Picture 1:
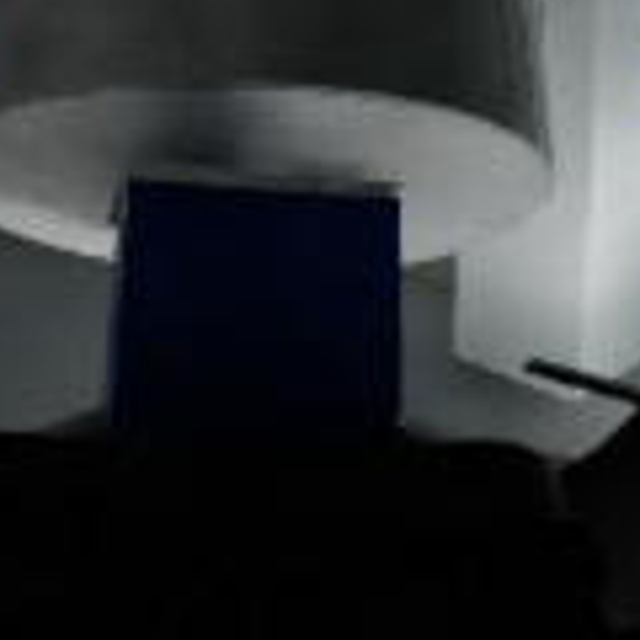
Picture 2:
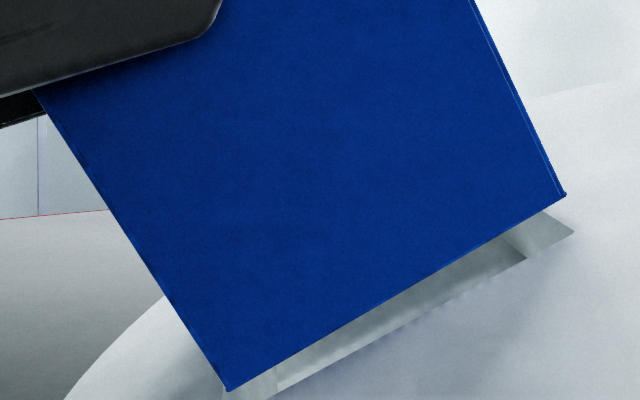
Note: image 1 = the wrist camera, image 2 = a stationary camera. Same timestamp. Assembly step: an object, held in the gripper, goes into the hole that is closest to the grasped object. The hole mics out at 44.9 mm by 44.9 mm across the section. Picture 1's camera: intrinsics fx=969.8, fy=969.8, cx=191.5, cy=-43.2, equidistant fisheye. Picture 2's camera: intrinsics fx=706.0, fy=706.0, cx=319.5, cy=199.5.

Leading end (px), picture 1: (244, 224)
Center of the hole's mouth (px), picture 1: (240, 209)
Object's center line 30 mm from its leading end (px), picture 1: (238, 389)
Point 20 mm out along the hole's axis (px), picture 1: (235, 318)
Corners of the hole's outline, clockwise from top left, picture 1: (133, 155), (405, 184), (321, 248), (103, 225)
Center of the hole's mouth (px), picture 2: (365, 264)
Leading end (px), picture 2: (360, 245)
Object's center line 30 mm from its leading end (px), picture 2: (255, 56)
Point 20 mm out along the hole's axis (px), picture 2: (297, 142)
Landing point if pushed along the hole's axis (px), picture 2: (369, 260)
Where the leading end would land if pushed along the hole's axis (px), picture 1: (244, 210)

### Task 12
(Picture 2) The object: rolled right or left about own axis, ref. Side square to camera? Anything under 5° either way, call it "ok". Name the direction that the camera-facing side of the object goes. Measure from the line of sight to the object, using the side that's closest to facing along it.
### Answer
ok

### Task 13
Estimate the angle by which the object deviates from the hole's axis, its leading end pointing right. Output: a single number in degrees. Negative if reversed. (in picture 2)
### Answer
0

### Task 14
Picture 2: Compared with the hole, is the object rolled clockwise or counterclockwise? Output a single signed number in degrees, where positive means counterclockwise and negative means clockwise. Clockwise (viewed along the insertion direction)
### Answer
+4

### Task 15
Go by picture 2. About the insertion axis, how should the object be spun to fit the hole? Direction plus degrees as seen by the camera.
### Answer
CW 4°

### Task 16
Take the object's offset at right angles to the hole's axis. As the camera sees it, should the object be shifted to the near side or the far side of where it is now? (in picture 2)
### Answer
the near side

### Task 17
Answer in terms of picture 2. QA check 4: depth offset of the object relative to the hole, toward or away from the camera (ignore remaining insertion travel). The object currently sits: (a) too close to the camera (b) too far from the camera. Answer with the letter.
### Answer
b

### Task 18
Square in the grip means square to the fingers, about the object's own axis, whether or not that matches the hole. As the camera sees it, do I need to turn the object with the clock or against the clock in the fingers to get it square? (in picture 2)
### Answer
against

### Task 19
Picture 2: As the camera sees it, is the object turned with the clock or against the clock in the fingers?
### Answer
with

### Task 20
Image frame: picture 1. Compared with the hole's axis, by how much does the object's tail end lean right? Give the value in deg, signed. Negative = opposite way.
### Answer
+1
